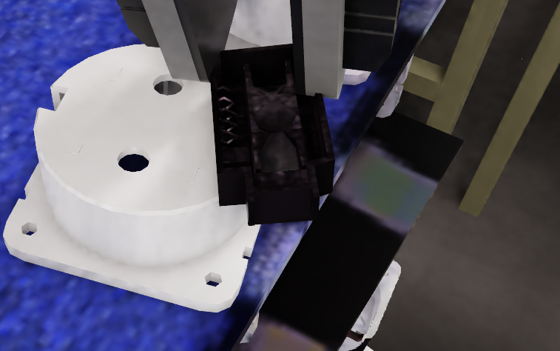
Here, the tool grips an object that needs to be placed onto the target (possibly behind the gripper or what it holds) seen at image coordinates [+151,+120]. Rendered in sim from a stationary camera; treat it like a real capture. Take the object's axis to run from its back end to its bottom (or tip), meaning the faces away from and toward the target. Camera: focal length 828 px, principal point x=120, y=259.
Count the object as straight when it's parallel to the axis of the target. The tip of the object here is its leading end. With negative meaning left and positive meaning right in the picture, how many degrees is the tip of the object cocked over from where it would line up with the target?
7°
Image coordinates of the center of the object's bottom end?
x=268, y=146
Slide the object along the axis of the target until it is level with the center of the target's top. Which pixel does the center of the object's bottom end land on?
x=266, y=159
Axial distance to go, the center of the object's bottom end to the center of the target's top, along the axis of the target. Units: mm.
3 mm
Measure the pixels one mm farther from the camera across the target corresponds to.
4.1
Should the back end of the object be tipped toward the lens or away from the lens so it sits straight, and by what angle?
Toward the lens, 2°
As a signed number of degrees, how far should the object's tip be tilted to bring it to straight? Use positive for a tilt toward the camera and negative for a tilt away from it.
-2°
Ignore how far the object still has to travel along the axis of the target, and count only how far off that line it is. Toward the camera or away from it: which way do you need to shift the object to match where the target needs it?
Away
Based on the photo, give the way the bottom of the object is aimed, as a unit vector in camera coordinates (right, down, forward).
[0.14, 0.62, 0.78]
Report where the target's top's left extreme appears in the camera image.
x=34, y=112
